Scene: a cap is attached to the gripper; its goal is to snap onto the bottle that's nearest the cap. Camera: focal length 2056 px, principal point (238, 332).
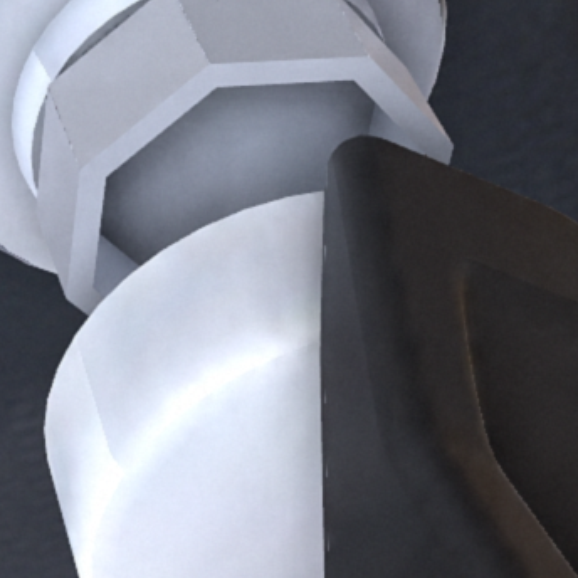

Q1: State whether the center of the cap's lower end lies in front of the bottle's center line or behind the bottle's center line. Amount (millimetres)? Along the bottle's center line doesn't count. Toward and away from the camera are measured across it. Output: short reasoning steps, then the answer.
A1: Leading end at (298, 375), bottle at (259, 222)
Gap along the axis ≈ 7.7 mm
Pushed straight on, it lands at (255, 280)
Its miss has a component of 50.2 px away from the viewer
Scale that way ≈ 13.5 px/mm
Offset = 50.2 / 13.5 = 3.7 mm
So: Behind, 3.7 mm
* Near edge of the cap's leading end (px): (214, 197)
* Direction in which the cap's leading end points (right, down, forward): [-0.25, -0.67, 0.70]
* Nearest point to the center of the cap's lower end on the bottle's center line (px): (305, 317)
